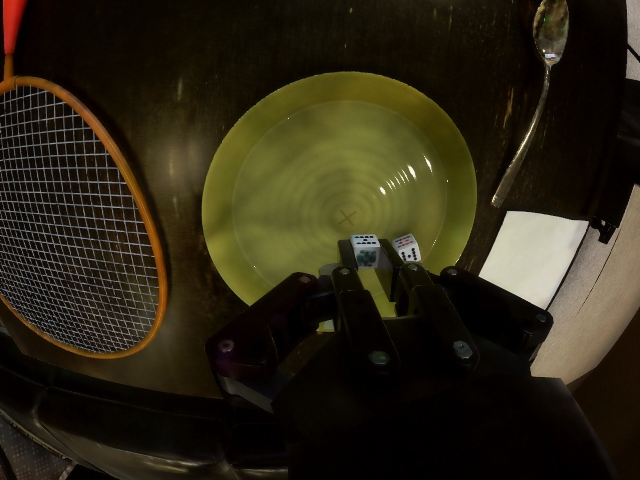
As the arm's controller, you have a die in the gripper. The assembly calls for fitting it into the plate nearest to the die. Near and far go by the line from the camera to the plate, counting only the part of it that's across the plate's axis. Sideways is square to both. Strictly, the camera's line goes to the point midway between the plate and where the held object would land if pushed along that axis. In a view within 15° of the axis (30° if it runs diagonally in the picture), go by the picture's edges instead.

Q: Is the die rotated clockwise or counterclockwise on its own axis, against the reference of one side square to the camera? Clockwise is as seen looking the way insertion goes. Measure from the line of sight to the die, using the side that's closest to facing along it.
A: clockwise
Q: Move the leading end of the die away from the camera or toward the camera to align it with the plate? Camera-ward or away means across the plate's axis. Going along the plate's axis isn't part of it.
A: toward
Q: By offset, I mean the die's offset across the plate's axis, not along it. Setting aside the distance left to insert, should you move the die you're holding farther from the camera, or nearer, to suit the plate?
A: Nearer
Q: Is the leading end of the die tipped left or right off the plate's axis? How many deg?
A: right, 5°
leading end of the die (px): (361, 245)
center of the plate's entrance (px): (350, 226)
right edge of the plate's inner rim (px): (469, 169)
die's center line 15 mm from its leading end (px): (365, 258)
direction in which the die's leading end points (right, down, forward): [-0.03, -0.50, 0.86]
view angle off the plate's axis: 29°
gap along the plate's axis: 9.4 mm
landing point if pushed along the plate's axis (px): (358, 237)
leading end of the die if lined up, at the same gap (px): (354, 233)
